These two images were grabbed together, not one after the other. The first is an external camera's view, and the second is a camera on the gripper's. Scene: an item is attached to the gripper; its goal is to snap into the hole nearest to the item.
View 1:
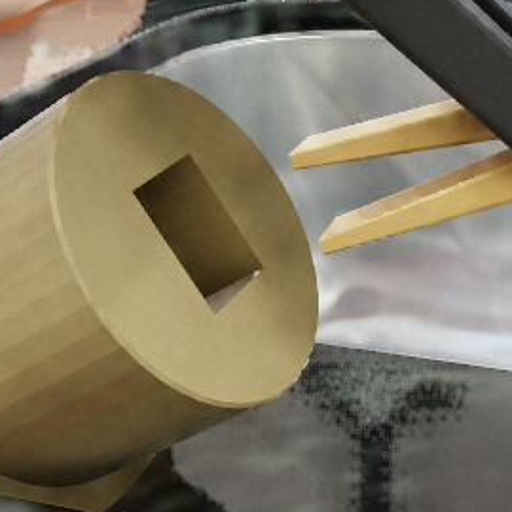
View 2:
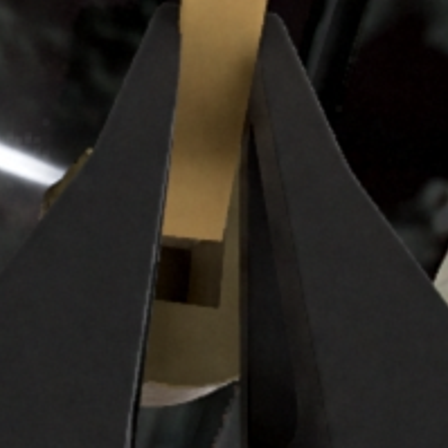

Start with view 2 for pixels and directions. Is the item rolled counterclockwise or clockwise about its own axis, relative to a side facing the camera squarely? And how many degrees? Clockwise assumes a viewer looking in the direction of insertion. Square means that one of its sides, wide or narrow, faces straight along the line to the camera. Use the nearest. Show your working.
Across its leading end, its midline runs from [164, 198] to [224, 205]
Square to the camera, that would run from [164, 197] to [224, 205]
So it's rolled about 2° counterclockwise
=> 2 degrees counterclockwise

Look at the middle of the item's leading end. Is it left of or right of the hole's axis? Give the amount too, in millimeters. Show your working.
Leading end at [194, 201], hole at [181, 250]
Gap along the axis ≈ 18.6 mm
Pushed straight in, it lands at [173, 231]
Its miss has a component of 9.1 px left
Scale that way ≈ 5.2 px/mm
Offset = 9.1 / 5.2 = 1.7 mm
=> 1.7 mm left

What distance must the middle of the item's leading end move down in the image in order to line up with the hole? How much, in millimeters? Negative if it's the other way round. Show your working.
Leading end at [194, 201], hole at [181, 250]
Gap along the axis ≈ 18.6 mm
Pushed straight in, it lands at [173, 231]
Its miss has a component of 18.4 px up in the image
Scale that way ≈ 4.93 px/mm
Offset = 18.4 / 4.93 = 3.7 mm
=> 3.7

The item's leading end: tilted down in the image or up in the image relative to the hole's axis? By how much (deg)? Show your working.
Leading end at [194, 201]
30 mm back along its center line: [209, 90]
If it were straight, that would be at [239, 136]
The difference has a component of 47.4 px up in the image
At about 6.18 px/mm, that's 47.4 / 6.18 = 7.7 mm
Its rear end leans asin(7.7 / 30) = 15° that way, so its leading end points down in the image
=> 15 degrees down

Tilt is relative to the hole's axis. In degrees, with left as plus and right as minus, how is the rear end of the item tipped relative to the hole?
+8°

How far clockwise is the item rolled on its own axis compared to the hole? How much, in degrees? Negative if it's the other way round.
1
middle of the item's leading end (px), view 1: [315, 194]
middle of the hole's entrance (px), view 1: [201, 231]
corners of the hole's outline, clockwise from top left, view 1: [131, 191], [188, 153], [263, 267], [215, 315]
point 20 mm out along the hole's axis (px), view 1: [304, 174]
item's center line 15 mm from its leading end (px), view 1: [414, 168]
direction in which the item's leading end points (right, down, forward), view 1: [-0.94, 0.24, 0.23]
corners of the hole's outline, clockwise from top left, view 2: [145, 193], [228, 206], [219, 308], [132, 296]
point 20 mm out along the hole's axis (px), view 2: [205, 220]
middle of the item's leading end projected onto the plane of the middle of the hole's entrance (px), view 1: [221, 246]
